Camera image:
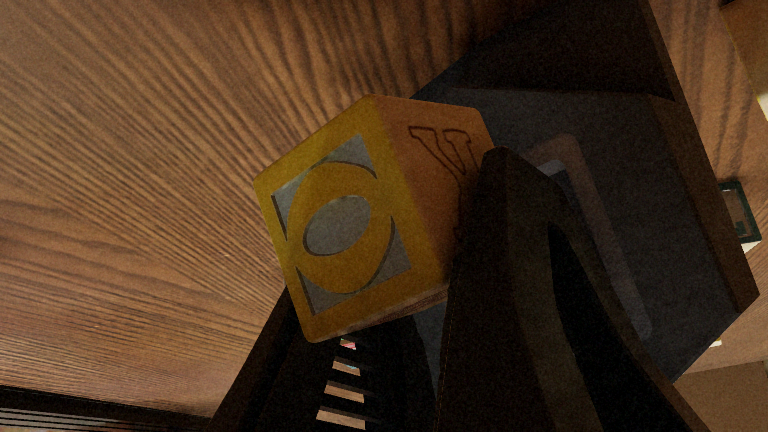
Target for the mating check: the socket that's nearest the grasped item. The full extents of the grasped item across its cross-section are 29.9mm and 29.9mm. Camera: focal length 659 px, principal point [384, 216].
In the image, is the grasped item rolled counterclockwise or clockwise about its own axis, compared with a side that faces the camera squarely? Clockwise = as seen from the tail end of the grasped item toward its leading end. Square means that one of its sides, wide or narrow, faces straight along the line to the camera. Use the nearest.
counterclockwise
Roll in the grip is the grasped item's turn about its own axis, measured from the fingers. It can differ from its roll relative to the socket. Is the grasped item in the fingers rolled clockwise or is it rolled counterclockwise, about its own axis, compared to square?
counterclockwise
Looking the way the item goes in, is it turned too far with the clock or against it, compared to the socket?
Against it
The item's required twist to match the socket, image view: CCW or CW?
CW
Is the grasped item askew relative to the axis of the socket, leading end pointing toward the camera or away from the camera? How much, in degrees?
toward, 0.7°
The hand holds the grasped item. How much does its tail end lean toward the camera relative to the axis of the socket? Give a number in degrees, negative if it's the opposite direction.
-0.7
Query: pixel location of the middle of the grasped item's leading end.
[444, 213]
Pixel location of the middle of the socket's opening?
[517, 264]
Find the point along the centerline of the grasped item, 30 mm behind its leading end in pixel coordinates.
[337, 224]
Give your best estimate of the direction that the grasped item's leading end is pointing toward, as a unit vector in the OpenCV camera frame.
[0.62, -0.06, 0.79]
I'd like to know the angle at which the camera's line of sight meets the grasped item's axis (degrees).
32.9°
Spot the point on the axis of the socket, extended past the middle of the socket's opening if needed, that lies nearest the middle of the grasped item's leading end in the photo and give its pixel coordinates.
[454, 281]
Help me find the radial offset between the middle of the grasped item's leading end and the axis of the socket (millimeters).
12.8 mm
